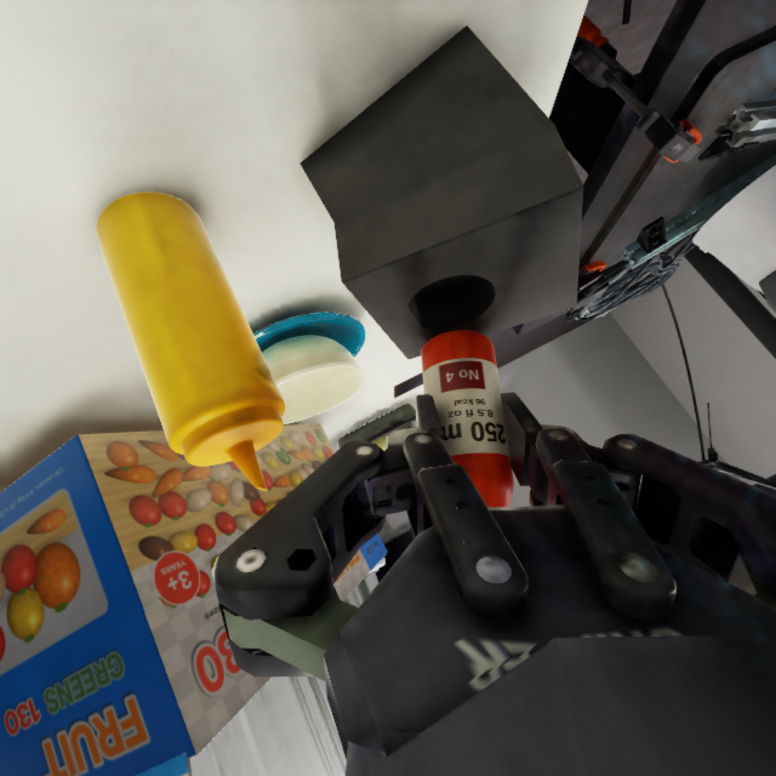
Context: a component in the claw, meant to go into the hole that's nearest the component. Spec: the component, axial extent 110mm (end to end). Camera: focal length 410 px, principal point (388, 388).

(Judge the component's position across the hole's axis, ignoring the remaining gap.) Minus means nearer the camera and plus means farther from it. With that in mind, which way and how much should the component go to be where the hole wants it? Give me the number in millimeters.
-24.0 mm

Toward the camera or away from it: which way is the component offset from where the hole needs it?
Away

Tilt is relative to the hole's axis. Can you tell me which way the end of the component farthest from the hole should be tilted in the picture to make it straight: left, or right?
Right
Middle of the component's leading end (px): (455, 346)
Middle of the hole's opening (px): (450, 304)
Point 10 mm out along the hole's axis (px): (455, 325)
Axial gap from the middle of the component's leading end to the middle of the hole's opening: 6.2 mm
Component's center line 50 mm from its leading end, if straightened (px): (481, 453)
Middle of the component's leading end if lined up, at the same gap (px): (453, 317)
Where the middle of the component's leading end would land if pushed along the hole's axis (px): (452, 334)
